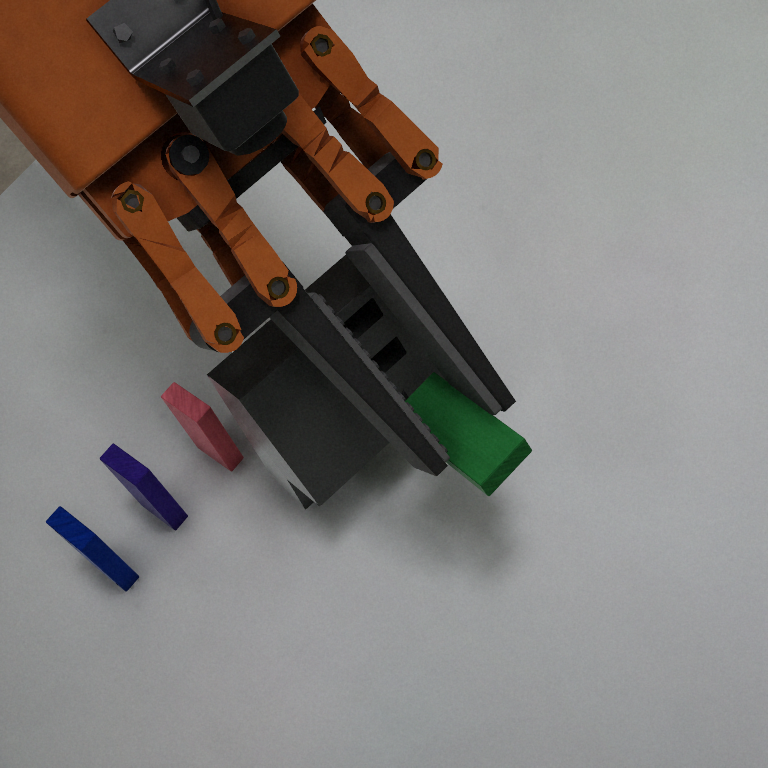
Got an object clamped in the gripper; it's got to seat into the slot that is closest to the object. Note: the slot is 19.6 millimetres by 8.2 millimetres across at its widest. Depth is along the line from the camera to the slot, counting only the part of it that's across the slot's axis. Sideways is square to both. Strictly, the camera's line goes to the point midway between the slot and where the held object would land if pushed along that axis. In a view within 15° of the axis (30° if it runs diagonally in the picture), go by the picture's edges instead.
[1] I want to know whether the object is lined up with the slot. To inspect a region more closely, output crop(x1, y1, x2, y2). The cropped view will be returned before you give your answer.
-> crop(290, 270, 530, 510)
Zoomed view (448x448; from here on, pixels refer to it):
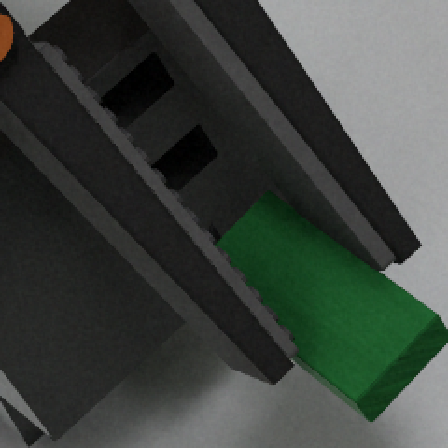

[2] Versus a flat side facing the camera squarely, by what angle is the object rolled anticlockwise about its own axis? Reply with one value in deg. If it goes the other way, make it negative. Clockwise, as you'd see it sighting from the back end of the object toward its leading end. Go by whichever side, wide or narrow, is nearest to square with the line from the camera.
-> -10

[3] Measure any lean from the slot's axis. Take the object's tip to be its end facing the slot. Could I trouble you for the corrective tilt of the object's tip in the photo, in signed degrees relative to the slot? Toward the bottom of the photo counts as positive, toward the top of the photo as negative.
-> +5°

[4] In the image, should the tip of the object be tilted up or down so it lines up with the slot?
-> down

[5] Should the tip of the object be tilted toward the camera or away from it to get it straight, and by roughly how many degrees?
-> Away from the camera, 10°

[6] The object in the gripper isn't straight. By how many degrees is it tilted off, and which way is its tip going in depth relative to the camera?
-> 10°, tip toward the camera

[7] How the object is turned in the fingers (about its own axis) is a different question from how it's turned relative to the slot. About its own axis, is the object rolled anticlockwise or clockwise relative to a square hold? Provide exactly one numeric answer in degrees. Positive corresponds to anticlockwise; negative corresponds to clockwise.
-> 5

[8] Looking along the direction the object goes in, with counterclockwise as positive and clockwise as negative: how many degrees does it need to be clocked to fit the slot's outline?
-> -6°

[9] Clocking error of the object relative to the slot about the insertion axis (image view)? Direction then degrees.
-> CCW 6 deg

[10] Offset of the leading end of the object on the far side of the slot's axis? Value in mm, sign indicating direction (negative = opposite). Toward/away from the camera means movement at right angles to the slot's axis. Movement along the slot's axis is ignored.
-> -1.4

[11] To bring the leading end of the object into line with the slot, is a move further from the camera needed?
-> yes
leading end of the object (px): (237, 240)
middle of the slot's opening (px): (168, 174)
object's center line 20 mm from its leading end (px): (313, 298)
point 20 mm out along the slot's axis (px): (231, 212)
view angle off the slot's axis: 38 degrees
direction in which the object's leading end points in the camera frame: [-0.60, -0.47, 0.65]
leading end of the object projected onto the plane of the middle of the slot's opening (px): (153, 188)
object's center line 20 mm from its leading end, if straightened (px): (306, 282)
